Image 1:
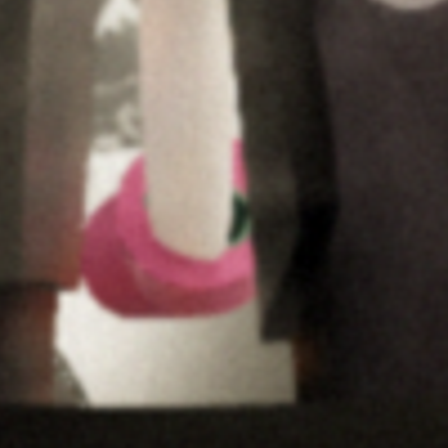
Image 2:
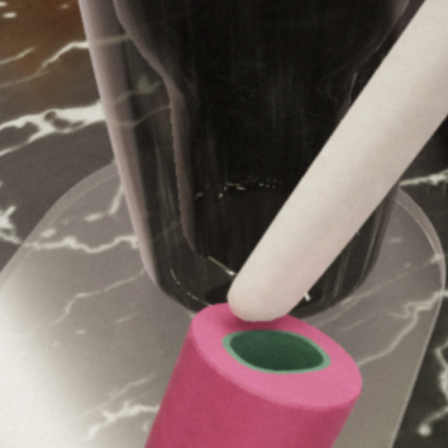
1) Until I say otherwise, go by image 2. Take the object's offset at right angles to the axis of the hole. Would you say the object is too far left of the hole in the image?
Yes

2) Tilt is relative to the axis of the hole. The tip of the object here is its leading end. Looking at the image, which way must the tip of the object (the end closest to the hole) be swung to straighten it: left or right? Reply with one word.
right

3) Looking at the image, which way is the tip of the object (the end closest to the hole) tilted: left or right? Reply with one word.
left

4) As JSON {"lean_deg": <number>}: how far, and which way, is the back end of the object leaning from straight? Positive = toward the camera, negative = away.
{"lean_deg": 5}

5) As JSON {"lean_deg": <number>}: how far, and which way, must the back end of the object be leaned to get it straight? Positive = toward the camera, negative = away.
{"lean_deg": -5}

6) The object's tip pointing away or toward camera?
away

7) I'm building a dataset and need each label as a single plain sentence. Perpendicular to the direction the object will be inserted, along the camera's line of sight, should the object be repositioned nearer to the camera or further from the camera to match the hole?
It should be repositioned nearer to the camera.
